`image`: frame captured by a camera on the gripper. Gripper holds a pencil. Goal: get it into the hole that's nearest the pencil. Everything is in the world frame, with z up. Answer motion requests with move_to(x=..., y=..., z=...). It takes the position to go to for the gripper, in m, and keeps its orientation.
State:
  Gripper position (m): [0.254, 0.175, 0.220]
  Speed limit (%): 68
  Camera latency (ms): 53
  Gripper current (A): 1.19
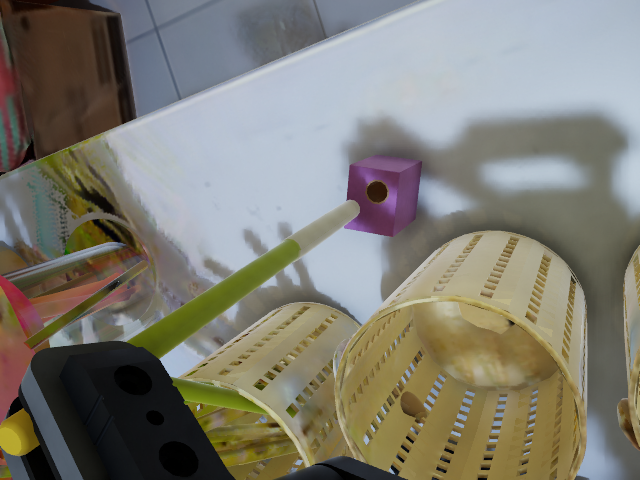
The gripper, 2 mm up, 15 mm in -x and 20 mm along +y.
move_to(x=0.239, y=0.195, z=0.222)

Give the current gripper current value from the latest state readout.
1.19 A
